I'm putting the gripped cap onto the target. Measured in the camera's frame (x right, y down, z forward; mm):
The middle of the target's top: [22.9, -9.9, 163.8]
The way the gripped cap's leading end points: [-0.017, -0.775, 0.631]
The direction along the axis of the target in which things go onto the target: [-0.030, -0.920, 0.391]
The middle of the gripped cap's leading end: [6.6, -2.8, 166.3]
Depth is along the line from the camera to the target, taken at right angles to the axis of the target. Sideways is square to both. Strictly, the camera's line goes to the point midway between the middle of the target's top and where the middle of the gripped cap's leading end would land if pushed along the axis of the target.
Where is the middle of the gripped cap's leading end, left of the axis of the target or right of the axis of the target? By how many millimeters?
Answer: left, 17 mm

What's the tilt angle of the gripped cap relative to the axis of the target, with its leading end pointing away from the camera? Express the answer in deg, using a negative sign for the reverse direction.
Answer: 16

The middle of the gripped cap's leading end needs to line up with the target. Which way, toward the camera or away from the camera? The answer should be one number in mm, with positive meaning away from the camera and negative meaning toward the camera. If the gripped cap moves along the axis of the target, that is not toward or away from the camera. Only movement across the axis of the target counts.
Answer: -3

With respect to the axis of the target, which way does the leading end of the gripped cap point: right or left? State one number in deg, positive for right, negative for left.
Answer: -1
